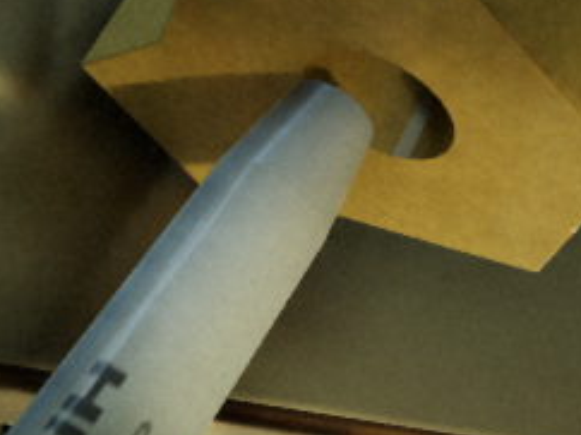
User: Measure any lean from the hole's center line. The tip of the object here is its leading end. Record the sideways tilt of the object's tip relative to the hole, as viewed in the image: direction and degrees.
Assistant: Right, 5°
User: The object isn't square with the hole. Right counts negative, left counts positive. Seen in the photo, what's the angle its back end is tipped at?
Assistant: 5°
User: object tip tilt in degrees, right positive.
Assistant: 5
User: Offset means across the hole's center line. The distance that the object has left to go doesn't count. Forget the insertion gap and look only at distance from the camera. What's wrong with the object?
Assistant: Too far from the camera.
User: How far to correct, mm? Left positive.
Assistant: -3 mm
